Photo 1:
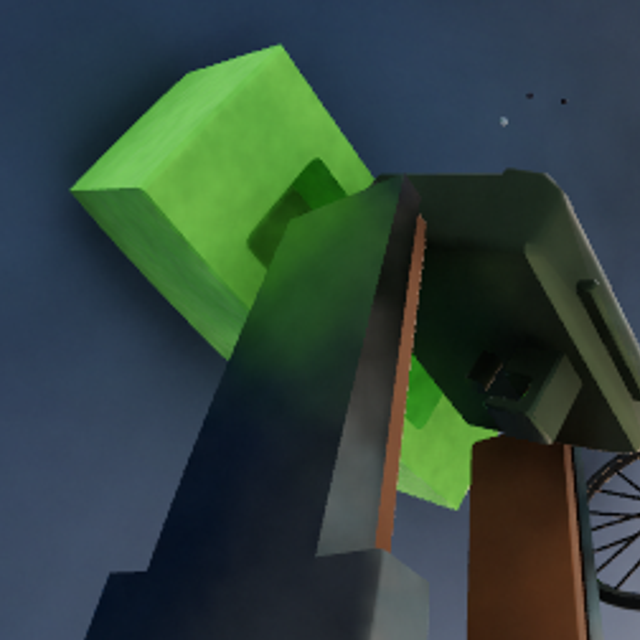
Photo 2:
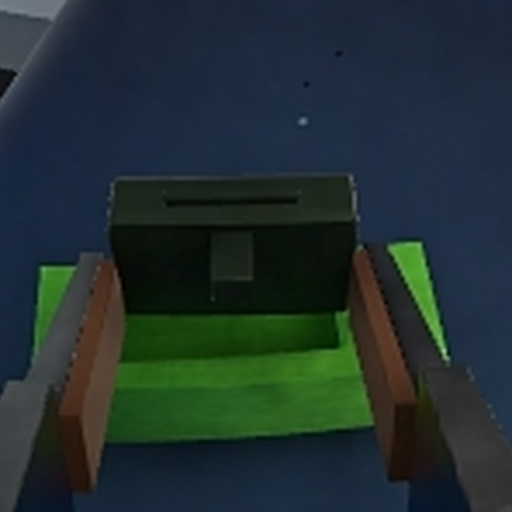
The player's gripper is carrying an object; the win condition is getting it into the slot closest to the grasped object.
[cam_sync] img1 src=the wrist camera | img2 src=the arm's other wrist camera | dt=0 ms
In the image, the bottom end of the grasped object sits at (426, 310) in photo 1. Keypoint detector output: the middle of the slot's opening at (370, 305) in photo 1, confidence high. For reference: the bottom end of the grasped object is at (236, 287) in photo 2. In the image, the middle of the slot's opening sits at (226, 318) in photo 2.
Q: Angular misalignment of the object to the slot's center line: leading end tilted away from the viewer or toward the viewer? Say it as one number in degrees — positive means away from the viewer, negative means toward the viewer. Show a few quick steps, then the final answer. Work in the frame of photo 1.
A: If it were straight, the object would be seen about 46° from end-on
It's seen about 47° from end-on
Its rear end leans 47 - 46 = 1° away from the viewer, so its leading end points toward the viewer
So: -1

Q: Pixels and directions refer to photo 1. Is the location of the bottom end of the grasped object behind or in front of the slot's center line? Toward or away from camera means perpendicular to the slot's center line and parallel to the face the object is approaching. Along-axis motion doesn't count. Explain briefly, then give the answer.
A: Photo 1: leading end at (426, 310), slot at (370, 305)
Photo 2: leading end at (236, 287), slot at (226, 318)
Let g be the gap along the axis, d the offset away from photo 1's camera, and s the offset downward in photo 1
s ≈ -0.4 mm
In photo 1 it looks 8.1 mm out along the axis: 0.67 g + 0.74 d = 8.1
In photo 2 it looks 2.3 mm across the axis (right is positive): 0.83 d + 0.55 s = 2.3
Solving: g = 8.7 mm, d = 3.0 mm
So: Behind

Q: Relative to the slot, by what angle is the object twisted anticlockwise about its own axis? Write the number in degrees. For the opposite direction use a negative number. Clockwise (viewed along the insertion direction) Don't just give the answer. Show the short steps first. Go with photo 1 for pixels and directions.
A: Across its leading end, its midline runs from (402, 344) to (448, 277)
Matched to the slot, that would run from (403, 345) to (447, 275)
So it's rolled about 3° clockwise
So: -3

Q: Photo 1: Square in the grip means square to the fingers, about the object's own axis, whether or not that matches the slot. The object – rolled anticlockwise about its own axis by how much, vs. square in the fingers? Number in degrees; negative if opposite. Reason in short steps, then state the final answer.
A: Across its leading end, its midline runs from (402, 344) to (448, 277)
Square in the fingers, that would run from (402, 345) to (447, 276)
So it's rolled about 2° clockwise
So: -2

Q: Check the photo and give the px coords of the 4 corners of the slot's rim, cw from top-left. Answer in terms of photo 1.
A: (316, 153), (468, 350), (420, 432), (242, 242)

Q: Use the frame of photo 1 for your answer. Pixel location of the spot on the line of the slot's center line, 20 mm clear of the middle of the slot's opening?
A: (470, 317)

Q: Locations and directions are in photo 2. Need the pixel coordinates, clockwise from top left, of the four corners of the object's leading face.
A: (129, 258), (343, 255), (348, 314), (123, 317)

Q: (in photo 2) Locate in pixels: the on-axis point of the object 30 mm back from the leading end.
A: (231, 195)

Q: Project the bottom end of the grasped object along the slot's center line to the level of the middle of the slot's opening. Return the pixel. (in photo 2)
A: (237, 309)

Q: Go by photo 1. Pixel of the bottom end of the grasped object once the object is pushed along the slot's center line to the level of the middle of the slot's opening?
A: (385, 305)

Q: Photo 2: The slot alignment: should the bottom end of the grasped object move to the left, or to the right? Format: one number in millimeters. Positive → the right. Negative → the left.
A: -2.3

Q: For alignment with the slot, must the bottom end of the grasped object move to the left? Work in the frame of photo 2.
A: Yes
